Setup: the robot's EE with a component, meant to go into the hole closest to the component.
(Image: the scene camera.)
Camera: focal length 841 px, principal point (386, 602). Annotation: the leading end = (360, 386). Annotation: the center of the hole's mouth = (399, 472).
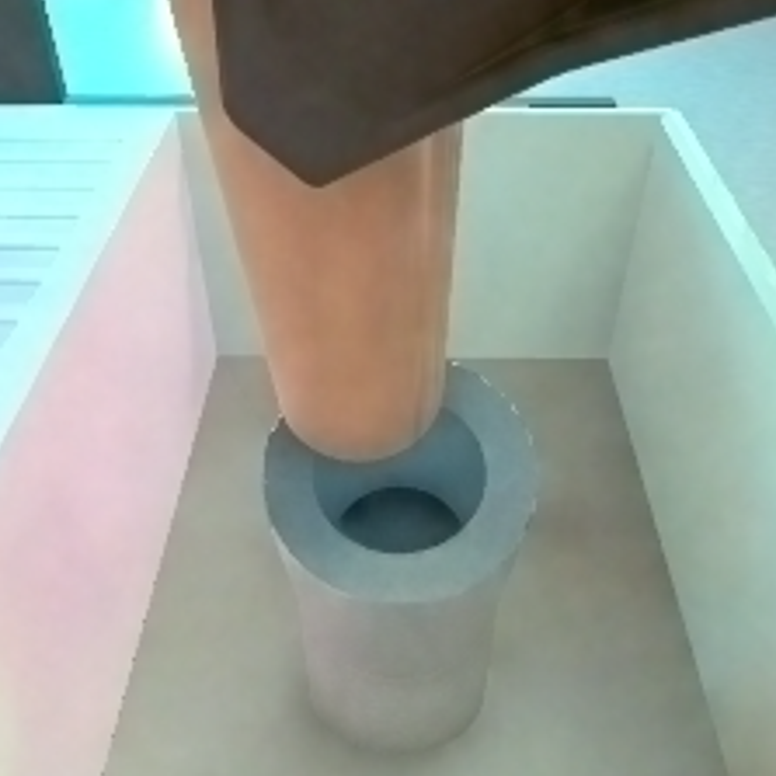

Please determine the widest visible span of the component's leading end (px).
165 px

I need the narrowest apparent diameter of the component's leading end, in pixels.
145 px

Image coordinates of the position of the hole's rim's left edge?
(311, 475)

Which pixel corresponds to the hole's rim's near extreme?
(403, 554)

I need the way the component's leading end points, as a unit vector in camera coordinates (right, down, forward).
[0.02, 0.29, 0.96]

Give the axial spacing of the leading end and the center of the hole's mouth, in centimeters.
0.15 cm

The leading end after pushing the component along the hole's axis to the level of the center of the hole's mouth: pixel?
(360, 390)

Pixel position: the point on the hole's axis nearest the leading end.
(399, 468)

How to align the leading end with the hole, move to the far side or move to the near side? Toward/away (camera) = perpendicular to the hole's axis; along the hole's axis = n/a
near side

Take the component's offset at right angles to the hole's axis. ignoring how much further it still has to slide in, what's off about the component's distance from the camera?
it's too far

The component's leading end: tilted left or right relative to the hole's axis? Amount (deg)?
right, 1 deg
